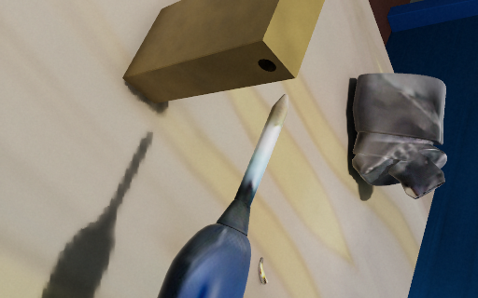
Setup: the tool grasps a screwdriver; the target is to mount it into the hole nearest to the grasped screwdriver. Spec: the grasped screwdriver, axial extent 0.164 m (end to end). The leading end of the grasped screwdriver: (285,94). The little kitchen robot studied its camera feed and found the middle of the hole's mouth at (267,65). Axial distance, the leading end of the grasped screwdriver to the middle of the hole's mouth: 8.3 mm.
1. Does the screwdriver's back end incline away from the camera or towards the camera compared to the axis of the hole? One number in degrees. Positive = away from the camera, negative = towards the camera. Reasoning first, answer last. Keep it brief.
If it were straight, the screwdriver would be seen about 58° from end-on
It's seen about 62° from end-on
Its back end leans 62 - 58 = 4° away from the camera, so its leading end points towards the camera
Final answer: 4

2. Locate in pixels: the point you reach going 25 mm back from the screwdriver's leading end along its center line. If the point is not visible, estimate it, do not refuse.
(261,159)

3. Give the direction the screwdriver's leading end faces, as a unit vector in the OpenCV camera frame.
[0.35, -0.88, 0.33]

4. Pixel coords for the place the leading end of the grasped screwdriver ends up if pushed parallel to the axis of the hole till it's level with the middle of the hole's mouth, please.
(293,75)

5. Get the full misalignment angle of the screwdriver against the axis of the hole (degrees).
3°
